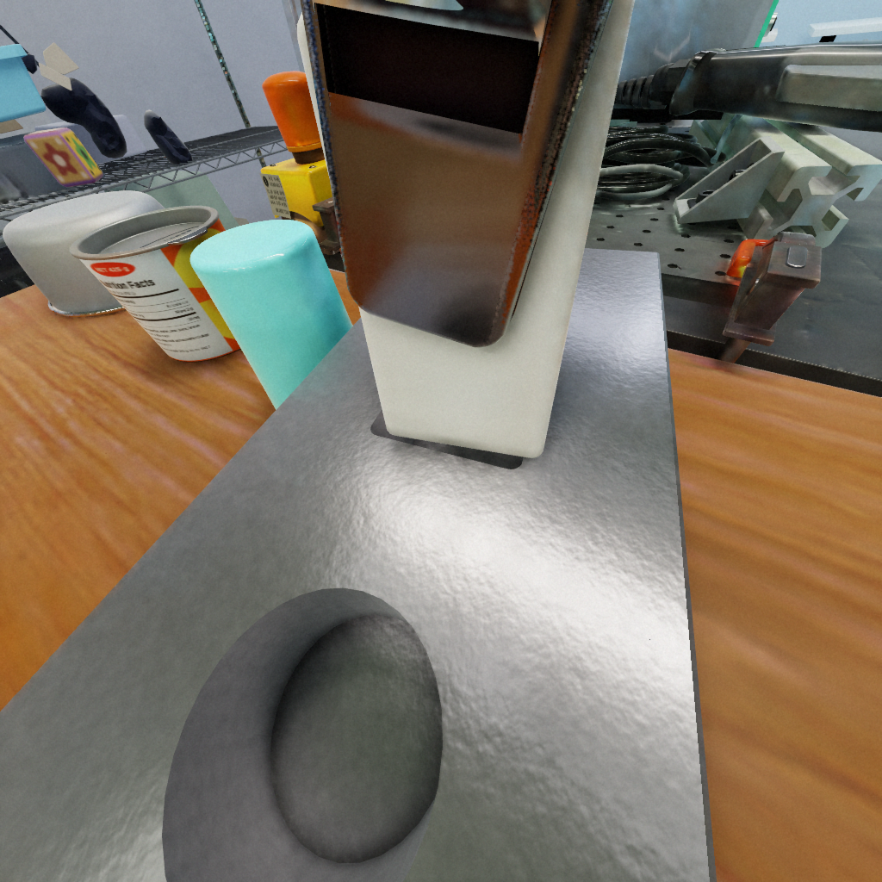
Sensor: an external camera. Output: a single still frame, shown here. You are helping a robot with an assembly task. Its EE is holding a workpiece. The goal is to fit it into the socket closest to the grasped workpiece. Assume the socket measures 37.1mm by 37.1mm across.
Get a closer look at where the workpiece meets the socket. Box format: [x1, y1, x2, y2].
[310, 250, 620, 560]
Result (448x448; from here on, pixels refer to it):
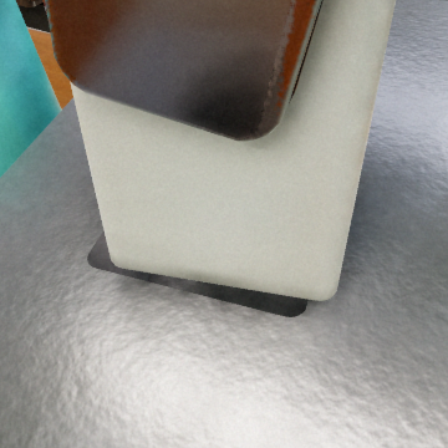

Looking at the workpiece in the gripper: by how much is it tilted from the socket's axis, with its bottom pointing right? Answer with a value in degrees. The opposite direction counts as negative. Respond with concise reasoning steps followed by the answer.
Bottom at [237, 206]
10 mm back along its center line: [237, 159]
If it were straight, that would be at [237, 158]
The difference has a component of 0.1 px left
At about 6.51 px/mm, that's 0.1 / 6.51 = 0.0 mm
Its upper end leans asin(0.0 / 10) = 0° that way
So: 0

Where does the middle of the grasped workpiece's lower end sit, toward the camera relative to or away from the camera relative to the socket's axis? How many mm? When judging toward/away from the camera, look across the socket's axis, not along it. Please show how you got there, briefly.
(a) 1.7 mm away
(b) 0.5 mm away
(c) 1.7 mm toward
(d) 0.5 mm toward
Bottom at [237, 206], socket at [220, 210]
Gap along the axis ≈ 2.7 mm
Pushed straight in, it lands at [237, 217]
Its miss has a component of 6.8 px toward the camera
Scale that way ≈ 3.96 px/mm
Offset = 6.8 / 3.96 = 1.7 mm
So: c

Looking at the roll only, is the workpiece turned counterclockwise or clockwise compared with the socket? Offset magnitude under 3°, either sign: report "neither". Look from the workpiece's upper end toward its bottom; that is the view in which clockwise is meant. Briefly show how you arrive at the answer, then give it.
Across its bottom, its midline runs from [142, 193] to [342, 219]
Matched to the socket, that would run from [145, 187] to [341, 226]
So it's rolled about 5° counterclockwise
So: counterclockwise

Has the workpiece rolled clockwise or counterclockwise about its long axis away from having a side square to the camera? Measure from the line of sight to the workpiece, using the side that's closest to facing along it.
clockwise

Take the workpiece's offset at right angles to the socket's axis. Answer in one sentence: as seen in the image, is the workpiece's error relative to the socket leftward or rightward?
Its error is rightward.

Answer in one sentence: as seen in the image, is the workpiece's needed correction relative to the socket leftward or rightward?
Its needed correction is leftward.

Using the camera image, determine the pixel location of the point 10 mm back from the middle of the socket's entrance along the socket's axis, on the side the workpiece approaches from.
[219, 166]

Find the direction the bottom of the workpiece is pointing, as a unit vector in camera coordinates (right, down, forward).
[0.08, 0.59, 0.80]

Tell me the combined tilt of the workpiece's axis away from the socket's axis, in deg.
1°
